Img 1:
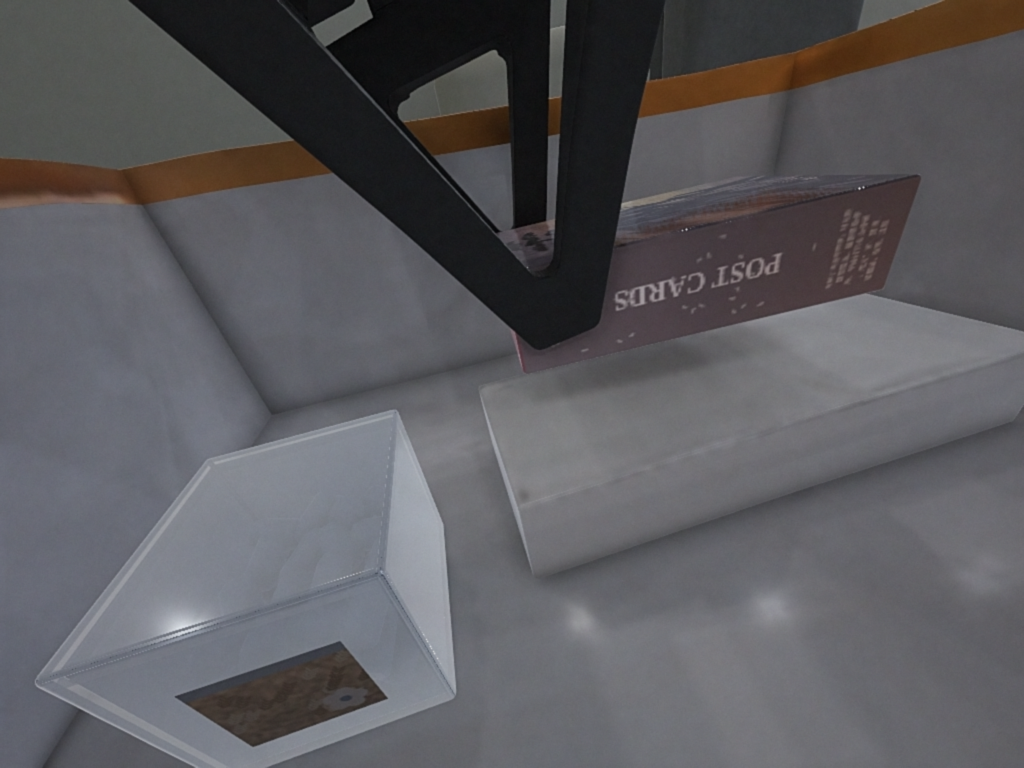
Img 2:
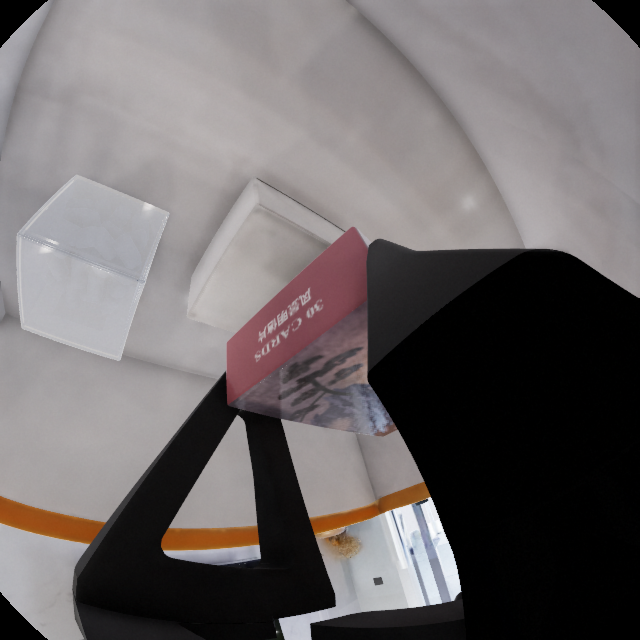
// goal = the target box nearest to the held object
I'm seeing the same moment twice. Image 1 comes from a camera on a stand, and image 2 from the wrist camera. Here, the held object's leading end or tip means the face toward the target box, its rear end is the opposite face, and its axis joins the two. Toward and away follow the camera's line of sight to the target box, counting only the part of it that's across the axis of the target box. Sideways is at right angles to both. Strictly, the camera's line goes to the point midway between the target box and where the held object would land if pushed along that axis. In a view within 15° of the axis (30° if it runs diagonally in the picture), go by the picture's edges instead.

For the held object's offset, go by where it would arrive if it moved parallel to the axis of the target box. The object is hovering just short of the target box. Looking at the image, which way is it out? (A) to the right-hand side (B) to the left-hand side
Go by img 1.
B

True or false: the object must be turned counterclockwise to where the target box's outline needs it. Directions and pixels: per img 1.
True

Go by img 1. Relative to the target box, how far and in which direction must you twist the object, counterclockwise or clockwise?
Twist it 7° counterclockwise.

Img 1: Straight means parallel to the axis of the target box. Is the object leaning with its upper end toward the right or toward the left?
Its upper end is leaning toward the left.
